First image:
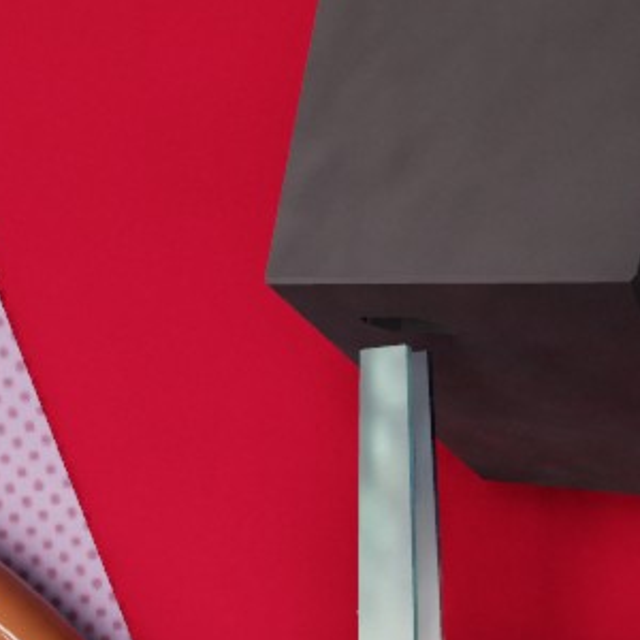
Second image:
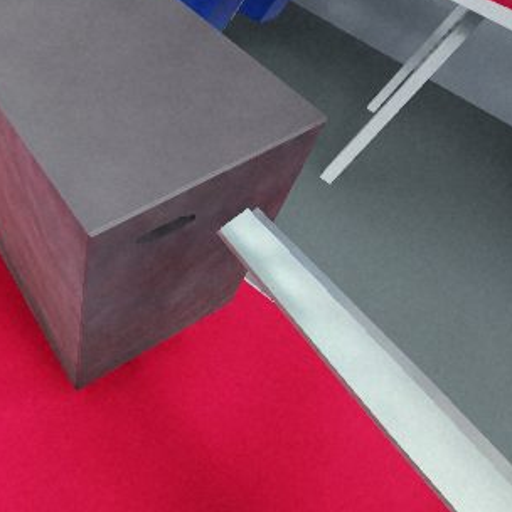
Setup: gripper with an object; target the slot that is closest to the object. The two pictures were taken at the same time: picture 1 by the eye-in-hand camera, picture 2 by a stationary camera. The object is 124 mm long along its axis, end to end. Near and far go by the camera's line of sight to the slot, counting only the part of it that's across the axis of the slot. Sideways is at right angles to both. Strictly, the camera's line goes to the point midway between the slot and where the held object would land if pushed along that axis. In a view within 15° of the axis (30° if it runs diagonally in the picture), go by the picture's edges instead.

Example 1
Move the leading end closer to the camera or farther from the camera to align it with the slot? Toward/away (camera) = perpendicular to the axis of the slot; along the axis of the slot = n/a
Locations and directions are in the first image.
farther
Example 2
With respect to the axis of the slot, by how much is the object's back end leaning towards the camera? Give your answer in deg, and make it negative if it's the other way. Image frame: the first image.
-7
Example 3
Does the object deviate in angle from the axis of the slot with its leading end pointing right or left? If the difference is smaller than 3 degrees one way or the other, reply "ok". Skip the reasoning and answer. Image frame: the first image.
left
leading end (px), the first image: (395, 348)
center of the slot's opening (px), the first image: (407, 325)
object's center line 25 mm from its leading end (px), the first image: (400, 615)
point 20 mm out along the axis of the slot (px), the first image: (368, 516)
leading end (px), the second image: (235, 217)
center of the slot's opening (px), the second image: (166, 229)
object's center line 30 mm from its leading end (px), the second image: (452, 455)
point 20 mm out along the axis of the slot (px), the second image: (275, 362)
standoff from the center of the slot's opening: 6.0 mm
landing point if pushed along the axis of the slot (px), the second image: (202, 182)
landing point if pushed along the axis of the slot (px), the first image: (408, 283)
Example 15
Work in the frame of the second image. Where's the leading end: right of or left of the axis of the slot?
right
